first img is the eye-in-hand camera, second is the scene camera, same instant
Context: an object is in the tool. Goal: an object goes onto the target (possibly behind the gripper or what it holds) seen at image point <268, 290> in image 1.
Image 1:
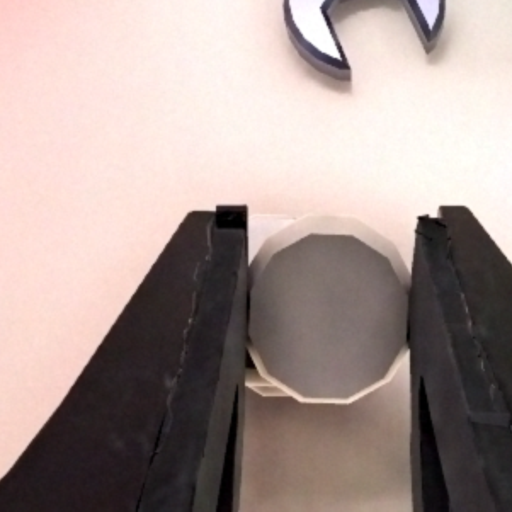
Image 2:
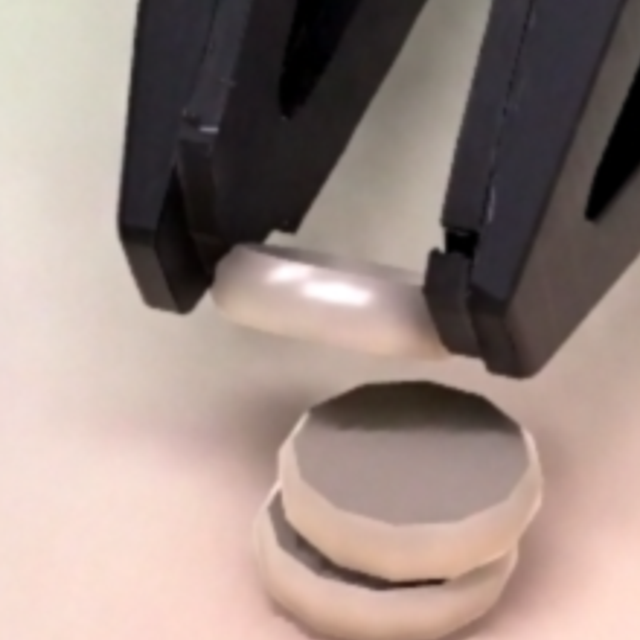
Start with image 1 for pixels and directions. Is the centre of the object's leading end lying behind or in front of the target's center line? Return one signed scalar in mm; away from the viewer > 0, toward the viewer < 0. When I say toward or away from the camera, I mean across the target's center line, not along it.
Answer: -3
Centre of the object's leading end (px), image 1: (327, 300)
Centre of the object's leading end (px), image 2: (338, 337)
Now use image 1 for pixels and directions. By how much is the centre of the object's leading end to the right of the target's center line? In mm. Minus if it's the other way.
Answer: 5
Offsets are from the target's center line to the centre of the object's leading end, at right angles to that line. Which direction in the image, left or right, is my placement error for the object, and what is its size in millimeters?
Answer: Right, 5 mm
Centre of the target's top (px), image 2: (411, 451)
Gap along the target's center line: 5 mm
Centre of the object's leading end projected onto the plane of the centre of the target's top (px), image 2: (335, 406)
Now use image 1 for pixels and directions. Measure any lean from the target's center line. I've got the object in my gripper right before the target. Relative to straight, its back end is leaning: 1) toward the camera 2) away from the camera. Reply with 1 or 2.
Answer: 1
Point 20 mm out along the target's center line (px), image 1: (254, 213)
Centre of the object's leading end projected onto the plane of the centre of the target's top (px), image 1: (328, 317)
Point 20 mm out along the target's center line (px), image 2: (423, 189)
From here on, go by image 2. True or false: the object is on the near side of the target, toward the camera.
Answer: False
